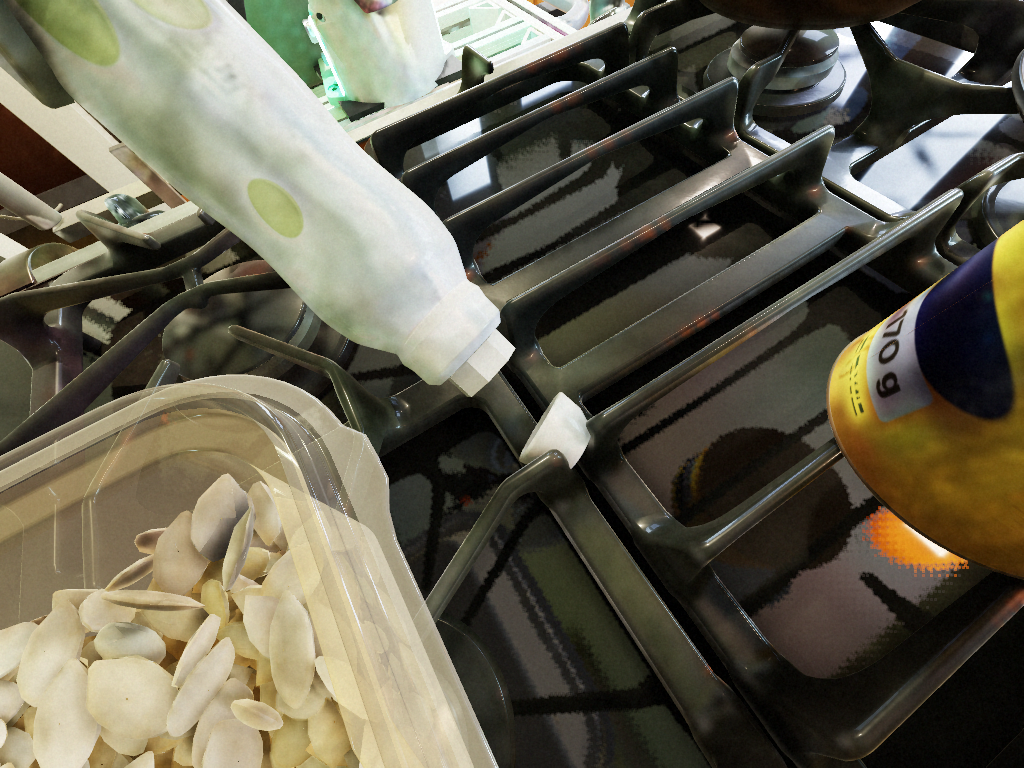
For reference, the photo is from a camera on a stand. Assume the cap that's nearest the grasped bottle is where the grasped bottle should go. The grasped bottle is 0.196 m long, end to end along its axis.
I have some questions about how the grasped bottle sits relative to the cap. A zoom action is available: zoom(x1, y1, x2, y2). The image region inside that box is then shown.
zoom(320, 150, 710, 540)
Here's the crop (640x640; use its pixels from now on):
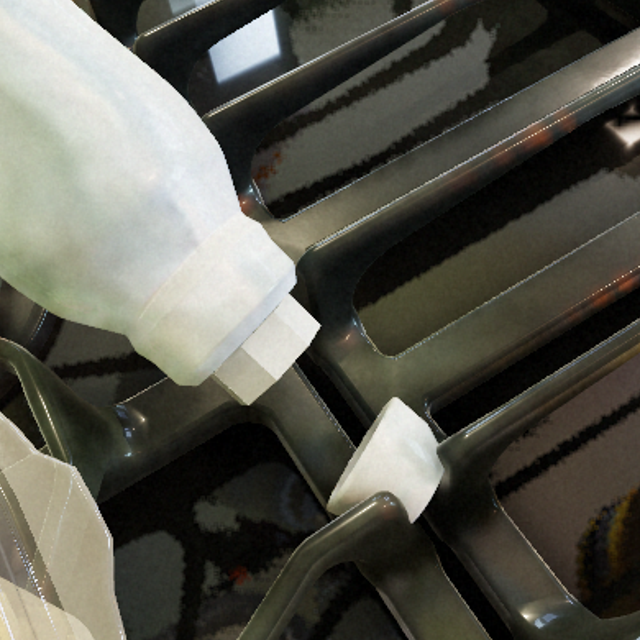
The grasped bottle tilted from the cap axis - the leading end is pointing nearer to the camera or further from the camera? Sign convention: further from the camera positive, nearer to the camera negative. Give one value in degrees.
+15
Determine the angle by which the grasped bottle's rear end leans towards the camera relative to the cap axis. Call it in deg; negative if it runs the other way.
+15
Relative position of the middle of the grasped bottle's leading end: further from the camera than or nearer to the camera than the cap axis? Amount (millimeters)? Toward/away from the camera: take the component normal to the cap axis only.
Hard to tell from this view: somewhere between 28.0 mm nearer and 3.0 mm nearer. I'd look again from closer, or from another side.
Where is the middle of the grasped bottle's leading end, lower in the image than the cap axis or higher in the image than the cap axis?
Higher
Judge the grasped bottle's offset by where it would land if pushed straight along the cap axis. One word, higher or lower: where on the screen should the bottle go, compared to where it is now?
lower
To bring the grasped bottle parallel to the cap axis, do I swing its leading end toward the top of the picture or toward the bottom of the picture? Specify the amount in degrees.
12 degrees up
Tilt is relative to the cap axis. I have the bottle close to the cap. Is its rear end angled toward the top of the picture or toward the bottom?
Top
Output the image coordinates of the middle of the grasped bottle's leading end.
(280, 365)
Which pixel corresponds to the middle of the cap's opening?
(359, 451)
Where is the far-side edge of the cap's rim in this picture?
(357, 449)
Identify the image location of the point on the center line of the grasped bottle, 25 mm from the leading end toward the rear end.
(199, 288)
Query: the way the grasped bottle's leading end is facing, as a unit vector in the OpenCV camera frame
[0.71, 0.68, 0.19]
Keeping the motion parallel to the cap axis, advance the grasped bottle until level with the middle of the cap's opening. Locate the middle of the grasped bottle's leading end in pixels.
(378, 425)
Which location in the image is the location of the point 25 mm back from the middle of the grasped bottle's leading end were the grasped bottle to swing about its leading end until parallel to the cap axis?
(189, 310)
